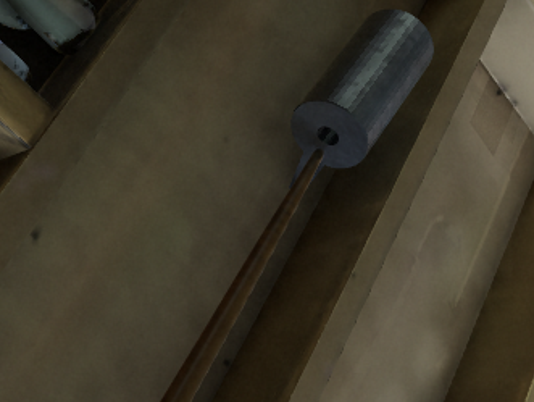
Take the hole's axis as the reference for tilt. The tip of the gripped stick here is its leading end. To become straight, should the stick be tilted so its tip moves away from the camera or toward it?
It should be tilted so its tip moves toward the camera.
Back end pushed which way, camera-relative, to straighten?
Away from the camera.
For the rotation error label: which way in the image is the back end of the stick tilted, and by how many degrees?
Right, 5°
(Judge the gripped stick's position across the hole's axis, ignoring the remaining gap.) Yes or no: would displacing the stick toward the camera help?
Yes
